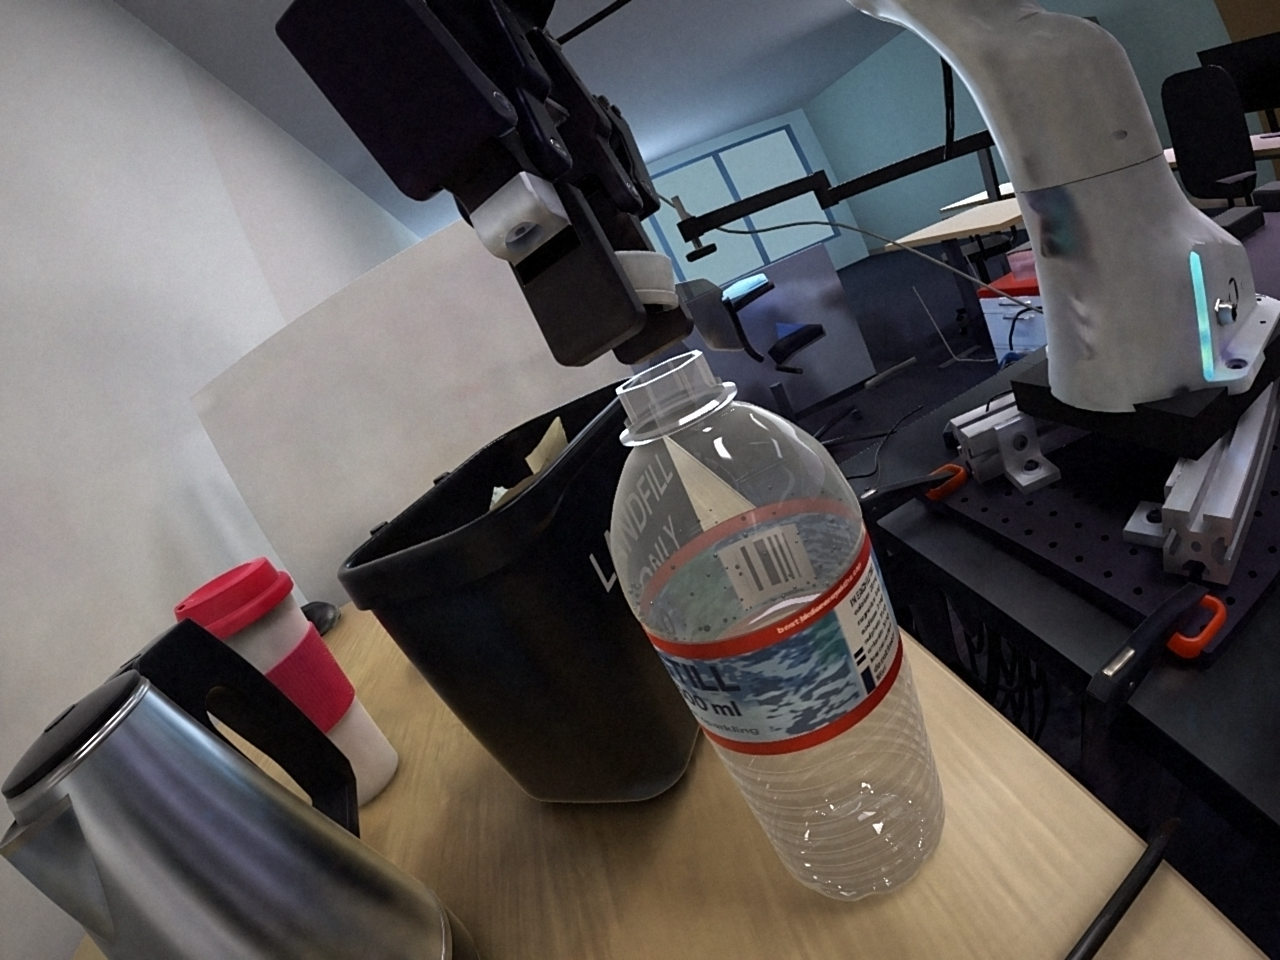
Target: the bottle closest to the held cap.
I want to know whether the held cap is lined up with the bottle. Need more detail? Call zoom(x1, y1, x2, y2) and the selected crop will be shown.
zoom(500, 200, 720, 420)
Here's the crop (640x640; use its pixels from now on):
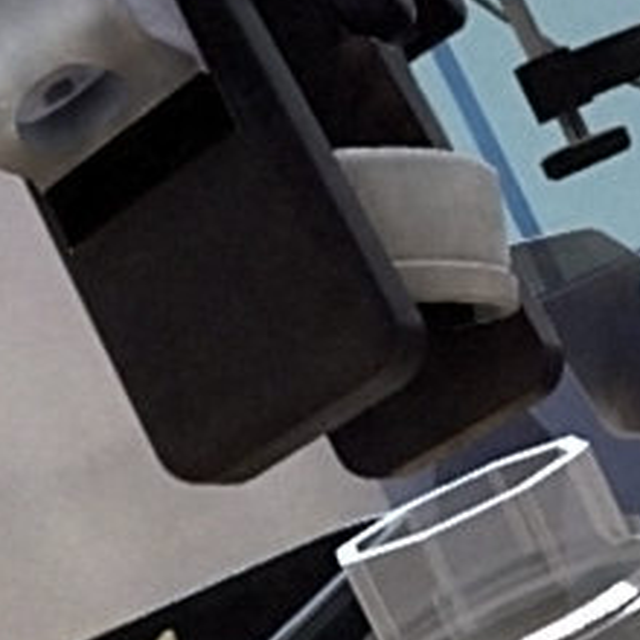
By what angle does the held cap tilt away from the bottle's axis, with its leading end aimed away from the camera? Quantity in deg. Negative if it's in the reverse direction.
-8
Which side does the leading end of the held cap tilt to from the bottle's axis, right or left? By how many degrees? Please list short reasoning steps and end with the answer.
Leading end at (347, 324)
10 mm back along its center line: (336, 207)
If it were straight, that would be at (293, 217)
The difference has a component of 42.9 px right
At about 12.1 px/mm, that's 42.9 / 12.1 = 3.5 mm
Its upper end leans asin(3.5 / 10) = 20° that way, so its leading end points left
Answer: 20° left
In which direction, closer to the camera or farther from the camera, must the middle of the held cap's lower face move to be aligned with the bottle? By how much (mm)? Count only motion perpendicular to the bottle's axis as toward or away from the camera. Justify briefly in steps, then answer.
Leading end at (347, 324), bottle at (459, 498)
Gap along the axis ≈ 16.6 mm
Pushed straight on, it lands at (434, 501)
Its miss has a component of 7.6 px farther from the camera
Scale that way ≈ 1.57 px/mm
Offset = 7.6 / 1.57 = 4.8 mm
Answer: 4.8 mm closer
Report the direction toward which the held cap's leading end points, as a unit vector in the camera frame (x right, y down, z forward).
[0.09, 0.98, 0.16]
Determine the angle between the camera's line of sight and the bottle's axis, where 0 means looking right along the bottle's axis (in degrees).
82
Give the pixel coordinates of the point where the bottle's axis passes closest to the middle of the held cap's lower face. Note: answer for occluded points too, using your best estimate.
(369, 314)
